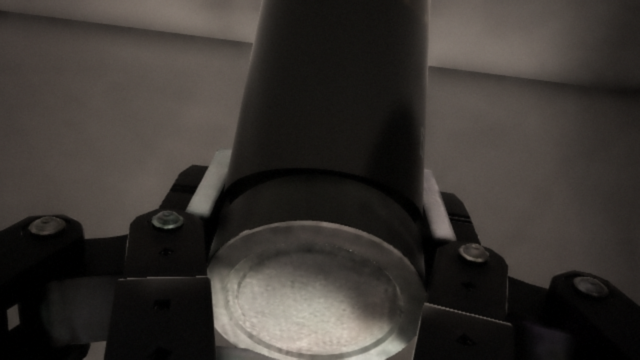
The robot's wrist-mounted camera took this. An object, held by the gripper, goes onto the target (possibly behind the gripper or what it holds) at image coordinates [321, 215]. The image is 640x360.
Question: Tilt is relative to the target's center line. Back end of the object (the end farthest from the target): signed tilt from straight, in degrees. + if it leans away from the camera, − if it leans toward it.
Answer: -24.4°
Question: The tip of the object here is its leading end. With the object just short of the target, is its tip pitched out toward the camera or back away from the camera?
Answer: Back away from the camera
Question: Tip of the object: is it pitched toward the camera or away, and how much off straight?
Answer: Away, 24.4°
